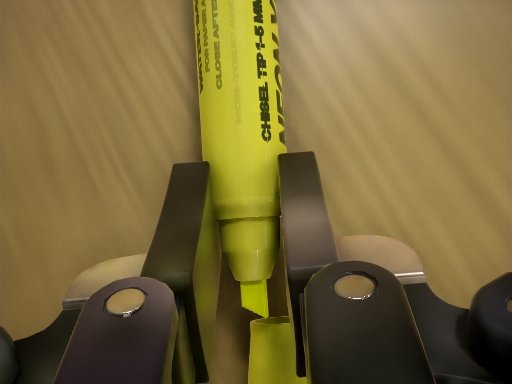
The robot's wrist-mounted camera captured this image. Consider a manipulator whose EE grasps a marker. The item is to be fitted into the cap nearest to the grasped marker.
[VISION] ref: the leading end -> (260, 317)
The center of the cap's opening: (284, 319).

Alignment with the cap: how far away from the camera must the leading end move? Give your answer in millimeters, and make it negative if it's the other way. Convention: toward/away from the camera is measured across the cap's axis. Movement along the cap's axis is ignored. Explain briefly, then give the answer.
Leading end at (260, 317), cap at (284, 319)
Gap along the axis ≈ 1.7 mm
Pushed straight in, it lands at (260, 326)
Its miss has a component of 5.3 px nearer to the camera
Scale that way ≈ 0.55 px/mm
Offset = 5.3 / 0.55 = 9.6 mm
Final answer: 9.6
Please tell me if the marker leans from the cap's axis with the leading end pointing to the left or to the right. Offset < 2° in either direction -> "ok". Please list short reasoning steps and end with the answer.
Leading end at (260, 317)
50 mm back along its center line: (243, 68)
If it were straight, that would be at (246, 72)
The difference has a component of 2.3 px to the left
At about 4.86 px/mm, that's 2.3 / 4.86 = 0.5 mm
Its rear end leans asin(0.5 / 50) = 1° that way, so its leading end points to the right
Final answer: ok
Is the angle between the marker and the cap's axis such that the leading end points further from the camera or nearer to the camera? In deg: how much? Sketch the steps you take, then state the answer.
Leading end at (260, 317)
50 mm back along its center line: (243, 68)
If it were straight, that would be at (246, 72)
The difference has a component of 4.0 px nearer to the camera
At about 1.69 px/mm, that's 4.0 / 1.69 = 2.4 mm
Its rear end leans asin(2.4 / 50) = 3° that way, so its leading end points further from the camera
Final answer: further, 3°
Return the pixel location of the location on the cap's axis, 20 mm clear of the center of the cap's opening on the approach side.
(278, 226)
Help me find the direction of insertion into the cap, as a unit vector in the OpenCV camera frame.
[0.06, 0.99, -0.13]
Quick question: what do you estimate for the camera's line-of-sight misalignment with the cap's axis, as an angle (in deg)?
84°
